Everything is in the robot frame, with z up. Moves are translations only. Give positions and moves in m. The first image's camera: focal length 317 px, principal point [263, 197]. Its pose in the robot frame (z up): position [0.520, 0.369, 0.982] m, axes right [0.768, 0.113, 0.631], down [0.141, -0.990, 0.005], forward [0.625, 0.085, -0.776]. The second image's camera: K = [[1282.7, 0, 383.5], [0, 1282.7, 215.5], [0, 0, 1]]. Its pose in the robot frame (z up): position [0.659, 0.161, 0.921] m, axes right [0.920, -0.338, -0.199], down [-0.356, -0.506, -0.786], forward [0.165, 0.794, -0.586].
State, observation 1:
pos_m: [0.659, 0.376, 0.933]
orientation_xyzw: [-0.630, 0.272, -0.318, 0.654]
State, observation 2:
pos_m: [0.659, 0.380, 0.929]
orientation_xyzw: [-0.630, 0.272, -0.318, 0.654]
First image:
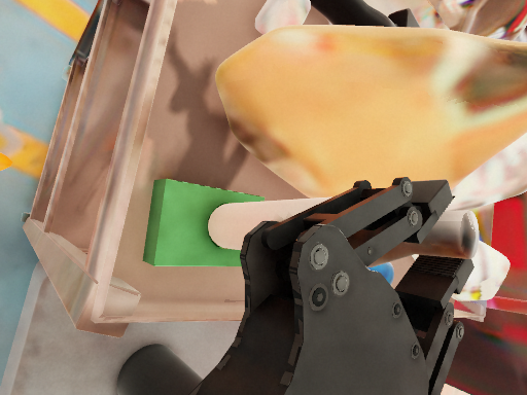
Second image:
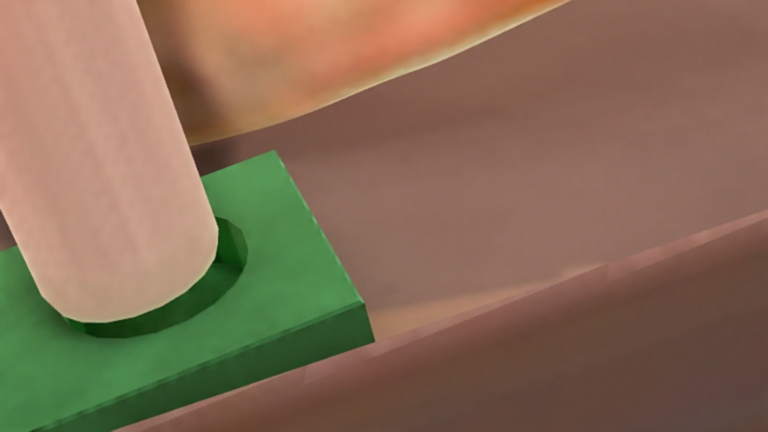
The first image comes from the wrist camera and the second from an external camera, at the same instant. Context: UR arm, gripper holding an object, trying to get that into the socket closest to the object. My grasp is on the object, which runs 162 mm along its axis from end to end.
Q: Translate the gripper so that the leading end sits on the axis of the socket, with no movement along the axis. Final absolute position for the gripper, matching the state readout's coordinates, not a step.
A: [0.662, 0.380, 0.929]
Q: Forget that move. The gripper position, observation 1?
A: [0.659, 0.376, 0.933]
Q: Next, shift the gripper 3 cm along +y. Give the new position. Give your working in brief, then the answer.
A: Now at [0.659, 0.380, 0.929]
Move by [0.000, 0.030, 0.000]
x: 0.659 + 0.000 = 0.659
y: 0.380 + 0.030 = 0.410
z: 0.929 + 0.000 = 0.929
Answer: [0.659, 0.410, 0.929]
